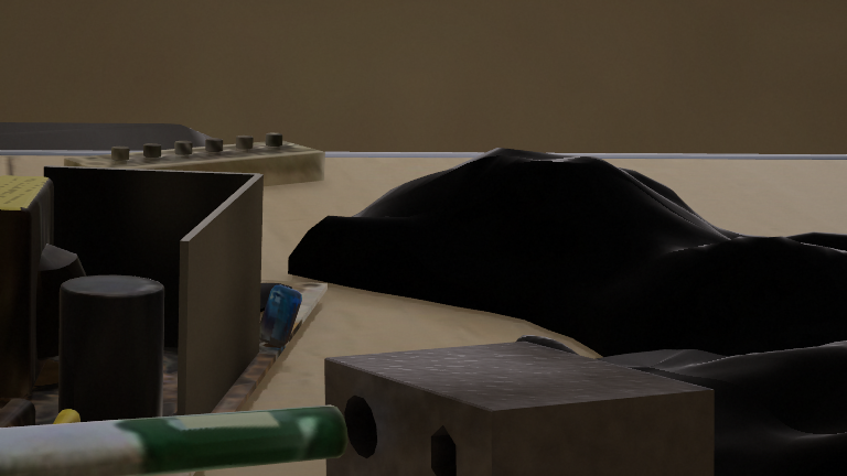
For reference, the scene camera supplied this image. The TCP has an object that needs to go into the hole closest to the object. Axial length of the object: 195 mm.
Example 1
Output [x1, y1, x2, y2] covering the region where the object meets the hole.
[50, 86, 440, 476]
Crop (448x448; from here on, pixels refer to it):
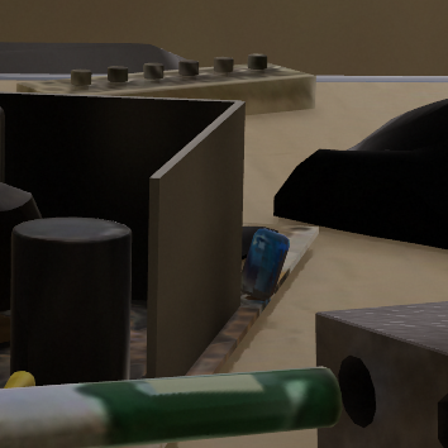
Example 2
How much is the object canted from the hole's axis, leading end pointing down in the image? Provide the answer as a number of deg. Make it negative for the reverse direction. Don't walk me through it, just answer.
1
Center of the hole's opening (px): x=357, y=391
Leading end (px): x=327, y=396
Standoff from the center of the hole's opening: 5.9 mm
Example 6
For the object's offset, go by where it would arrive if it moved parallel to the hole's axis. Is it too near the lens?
Yes
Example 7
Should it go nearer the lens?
No
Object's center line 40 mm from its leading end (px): x=82, y=417
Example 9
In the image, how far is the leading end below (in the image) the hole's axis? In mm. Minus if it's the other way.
0.3
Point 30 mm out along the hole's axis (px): x=175, y=408
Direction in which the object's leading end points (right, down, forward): [0.88, -0.04, 0.47]
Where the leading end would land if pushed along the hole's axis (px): x=363, y=393
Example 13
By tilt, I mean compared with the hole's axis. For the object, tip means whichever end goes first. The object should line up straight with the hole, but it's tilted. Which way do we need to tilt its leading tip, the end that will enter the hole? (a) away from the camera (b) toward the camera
b
